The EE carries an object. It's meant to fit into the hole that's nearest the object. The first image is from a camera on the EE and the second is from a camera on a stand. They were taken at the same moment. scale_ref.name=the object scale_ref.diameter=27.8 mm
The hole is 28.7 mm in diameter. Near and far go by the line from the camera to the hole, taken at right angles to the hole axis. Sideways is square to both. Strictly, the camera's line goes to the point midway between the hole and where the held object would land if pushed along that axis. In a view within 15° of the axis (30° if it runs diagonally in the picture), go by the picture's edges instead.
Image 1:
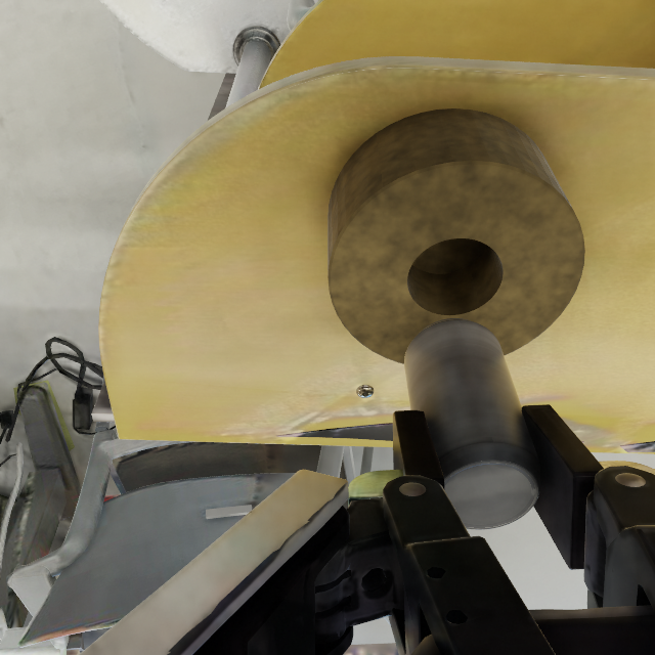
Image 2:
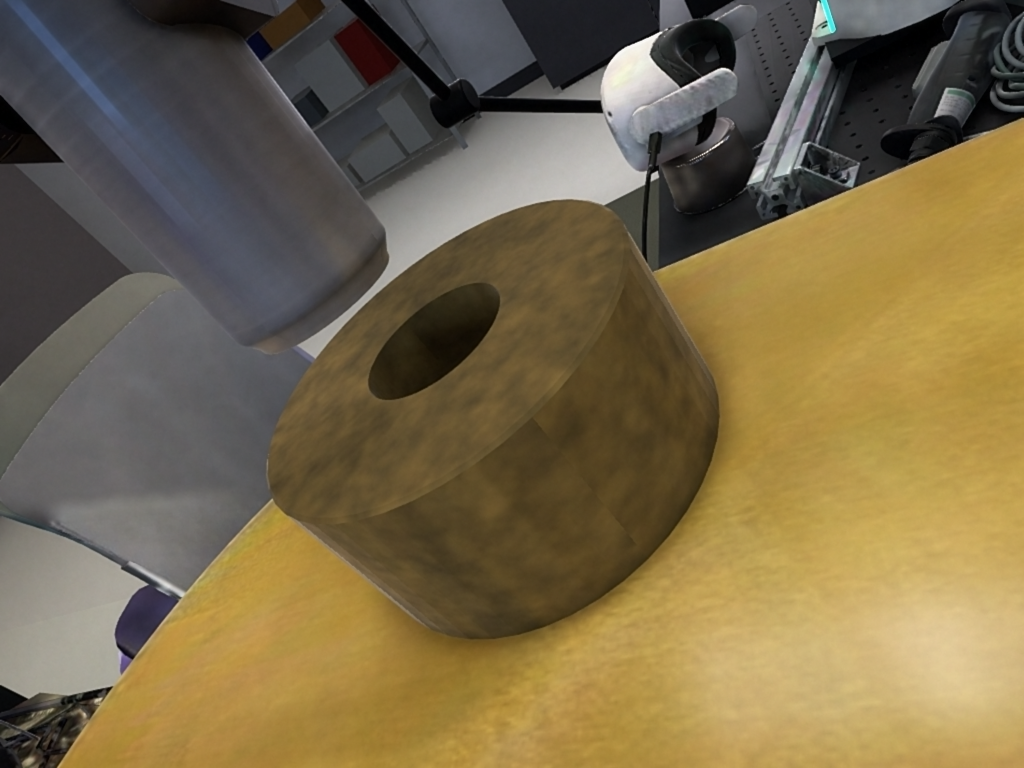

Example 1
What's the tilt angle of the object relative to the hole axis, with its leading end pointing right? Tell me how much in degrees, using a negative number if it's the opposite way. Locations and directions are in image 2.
-3
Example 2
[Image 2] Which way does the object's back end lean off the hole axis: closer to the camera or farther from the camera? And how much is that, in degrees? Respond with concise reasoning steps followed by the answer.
If it were straight, the object would be seen about 73° from end-on
It's seen about 77° from end-on
Its back end leans 77 - 73 = 4° farther from the camera, so its leading end points closer to the camera
Answer: Farther, 4 deg
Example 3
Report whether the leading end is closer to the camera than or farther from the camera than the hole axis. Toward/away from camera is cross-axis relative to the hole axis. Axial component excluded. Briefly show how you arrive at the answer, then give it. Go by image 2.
Image 2: leading end at (326, 301), hole at (432, 338)
Image 1: leading end at (450, 351), hole at (454, 278)
Let g be the gap along the axis, d the offset away from image 2's camera, and s the offset to the right in image 2
s ≈ -8.9 mm
In image 2 it looks 14.6 mm out along the axis: 0.91 g + 0.41 d + 0.02 s = 14.6
In image 1 it looks 20.3 mm out along the axis: 0.61 g - 0.76 d - 0.23 s = 20.3
Solving: g = 19.9 mm, d = -8.1 mm
Answer: Closer
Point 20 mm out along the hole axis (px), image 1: (465, 320)
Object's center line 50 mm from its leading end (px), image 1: (482, 483)
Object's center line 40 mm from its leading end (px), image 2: (122, 60)
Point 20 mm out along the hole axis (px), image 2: (358, 252)
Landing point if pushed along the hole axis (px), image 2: (406, 387)
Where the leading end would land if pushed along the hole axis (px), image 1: (441, 308)
